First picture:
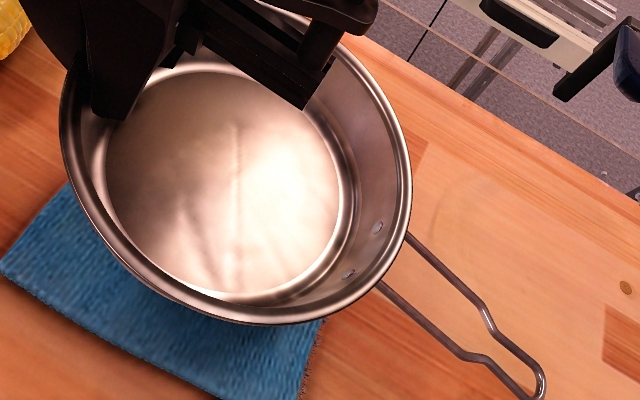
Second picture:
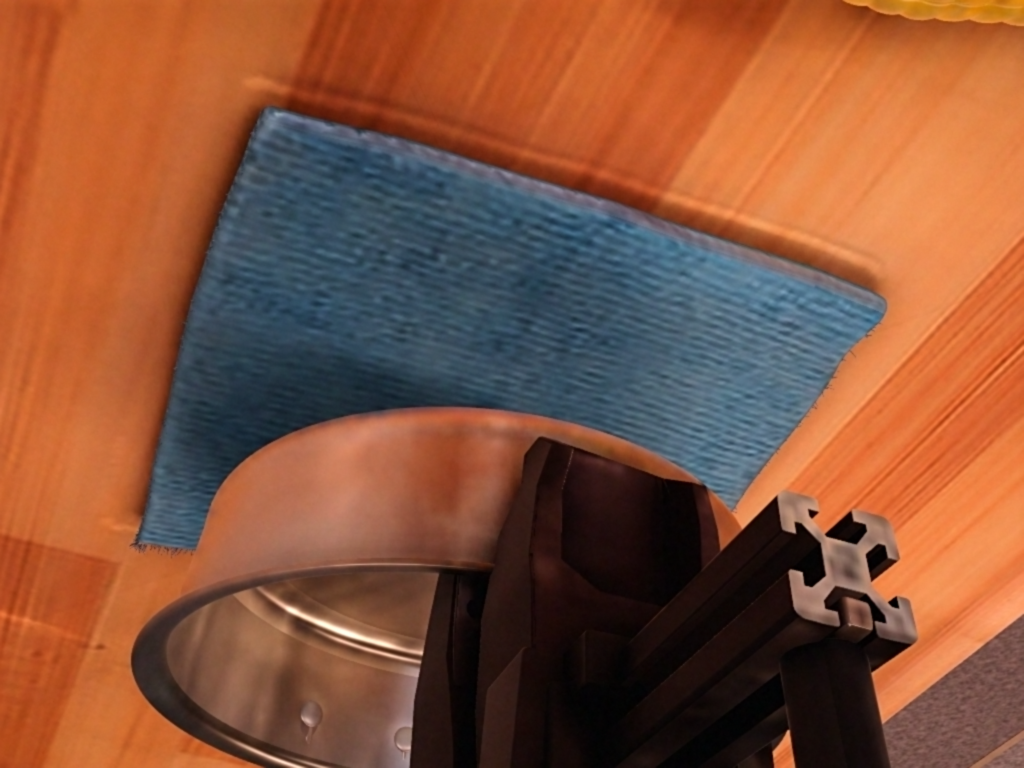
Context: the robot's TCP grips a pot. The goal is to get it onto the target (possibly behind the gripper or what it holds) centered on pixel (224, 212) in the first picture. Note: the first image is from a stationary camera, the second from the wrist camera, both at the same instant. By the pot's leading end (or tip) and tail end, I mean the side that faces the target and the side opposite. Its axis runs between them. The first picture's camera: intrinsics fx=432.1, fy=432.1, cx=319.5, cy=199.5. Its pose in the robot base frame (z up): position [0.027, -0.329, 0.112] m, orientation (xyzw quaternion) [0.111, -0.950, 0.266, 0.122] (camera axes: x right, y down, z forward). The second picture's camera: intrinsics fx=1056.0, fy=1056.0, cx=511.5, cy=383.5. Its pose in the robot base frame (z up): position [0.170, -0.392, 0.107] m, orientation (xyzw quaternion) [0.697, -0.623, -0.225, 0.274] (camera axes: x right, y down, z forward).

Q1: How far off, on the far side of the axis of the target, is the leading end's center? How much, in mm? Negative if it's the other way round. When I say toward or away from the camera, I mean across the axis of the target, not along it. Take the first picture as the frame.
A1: 0
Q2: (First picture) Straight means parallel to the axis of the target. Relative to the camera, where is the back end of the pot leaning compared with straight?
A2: Toward the camera
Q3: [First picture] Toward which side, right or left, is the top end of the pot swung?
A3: right
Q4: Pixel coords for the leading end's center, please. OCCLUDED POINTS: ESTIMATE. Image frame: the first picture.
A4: [236, 175]
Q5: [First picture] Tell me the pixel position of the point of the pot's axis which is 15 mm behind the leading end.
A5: [251, 155]
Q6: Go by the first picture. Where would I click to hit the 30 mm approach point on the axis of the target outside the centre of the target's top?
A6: [233, 169]
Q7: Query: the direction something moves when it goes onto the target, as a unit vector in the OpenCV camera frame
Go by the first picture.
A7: [-0.29, 0.48, 0.83]
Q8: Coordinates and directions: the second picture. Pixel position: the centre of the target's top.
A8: [480, 435]
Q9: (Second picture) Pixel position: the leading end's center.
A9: [481, 550]
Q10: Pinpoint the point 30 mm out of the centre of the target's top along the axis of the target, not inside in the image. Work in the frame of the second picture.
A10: [481, 560]
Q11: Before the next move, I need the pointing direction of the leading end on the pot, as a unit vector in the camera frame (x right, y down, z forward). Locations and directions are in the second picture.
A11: [0.07, -0.79, 0.60]
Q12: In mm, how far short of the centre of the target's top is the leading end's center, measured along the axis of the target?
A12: 27 mm
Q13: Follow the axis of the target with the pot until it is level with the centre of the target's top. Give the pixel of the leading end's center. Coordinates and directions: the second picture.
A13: [480, 439]
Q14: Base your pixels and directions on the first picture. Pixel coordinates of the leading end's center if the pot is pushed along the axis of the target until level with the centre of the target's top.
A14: [226, 212]
